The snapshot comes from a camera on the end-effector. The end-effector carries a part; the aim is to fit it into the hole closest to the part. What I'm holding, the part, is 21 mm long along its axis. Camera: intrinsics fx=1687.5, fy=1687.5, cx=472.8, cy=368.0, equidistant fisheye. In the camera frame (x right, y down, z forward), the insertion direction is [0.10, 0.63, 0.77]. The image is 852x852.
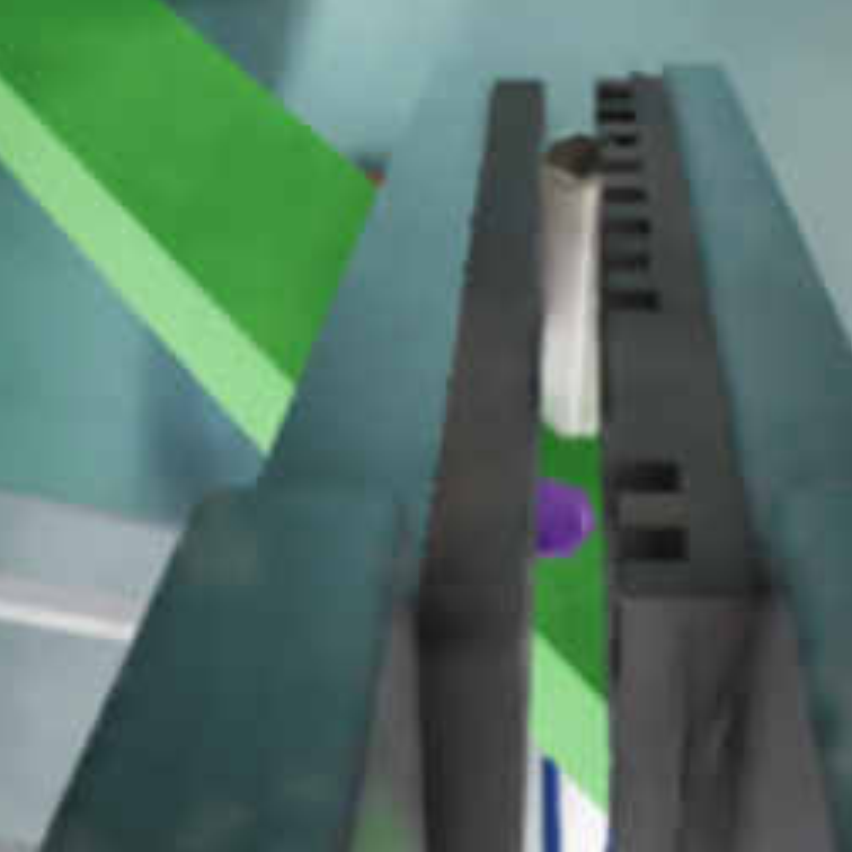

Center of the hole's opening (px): (547, 519)
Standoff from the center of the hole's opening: 5.9 mm
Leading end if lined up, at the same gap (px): (540, 462)
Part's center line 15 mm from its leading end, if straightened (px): (559, 236)
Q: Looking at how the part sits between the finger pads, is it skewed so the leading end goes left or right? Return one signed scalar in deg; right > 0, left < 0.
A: 0
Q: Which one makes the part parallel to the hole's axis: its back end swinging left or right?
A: Left
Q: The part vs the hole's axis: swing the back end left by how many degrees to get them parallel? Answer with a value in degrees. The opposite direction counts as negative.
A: 4
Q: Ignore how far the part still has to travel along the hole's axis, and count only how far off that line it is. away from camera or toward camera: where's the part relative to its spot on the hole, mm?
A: away from camera, 3.5 mm
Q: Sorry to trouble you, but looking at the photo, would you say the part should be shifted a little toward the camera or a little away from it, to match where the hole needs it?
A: toward
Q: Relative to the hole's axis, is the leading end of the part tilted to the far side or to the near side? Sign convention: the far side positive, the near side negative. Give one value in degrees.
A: 1
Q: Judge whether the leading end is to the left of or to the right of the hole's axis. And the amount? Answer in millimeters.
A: 2.4 mm right
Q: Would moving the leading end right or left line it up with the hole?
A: Left
